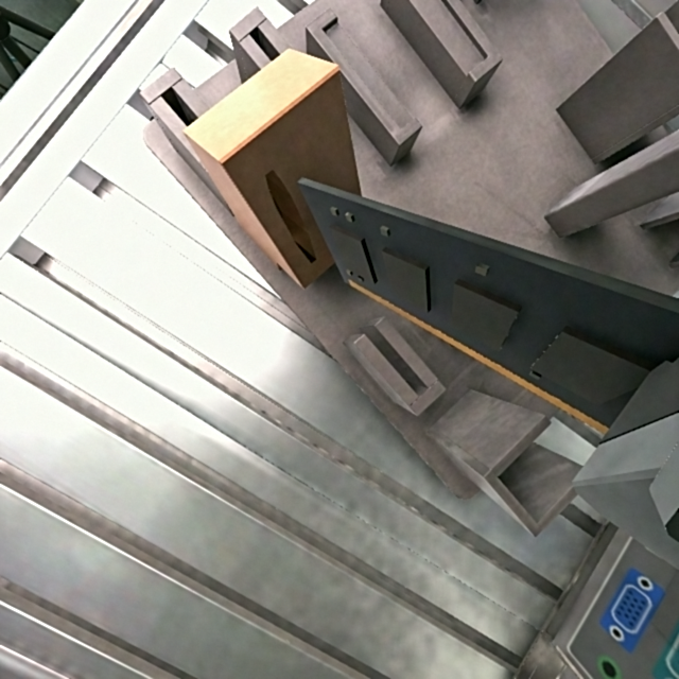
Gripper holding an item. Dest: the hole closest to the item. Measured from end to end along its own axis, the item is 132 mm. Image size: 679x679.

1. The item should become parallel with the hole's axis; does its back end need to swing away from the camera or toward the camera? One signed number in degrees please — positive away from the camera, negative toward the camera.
+5

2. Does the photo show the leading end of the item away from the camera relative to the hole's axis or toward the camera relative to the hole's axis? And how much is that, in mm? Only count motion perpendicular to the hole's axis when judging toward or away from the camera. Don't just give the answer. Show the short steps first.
Leading end at (327, 240), hole at (295, 225)
Gap along the axis ≈ 15.4 mm
Pushed straight in, it lands at (291, 211)
Its miss has a component of 11.6 px toward the camera
Scale that way ≈ 2.99 px/mm
Offset = 11.6 / 2.99 = 3.9 mm
So: Toward, 3.9 mm

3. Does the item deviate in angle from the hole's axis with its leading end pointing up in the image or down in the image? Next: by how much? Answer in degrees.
Down, 9 deg

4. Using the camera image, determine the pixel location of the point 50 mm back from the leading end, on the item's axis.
(566, 354)

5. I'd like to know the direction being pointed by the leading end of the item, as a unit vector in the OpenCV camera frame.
[-0.68, -0.51, 0.52]

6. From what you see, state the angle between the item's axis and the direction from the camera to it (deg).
46 deg
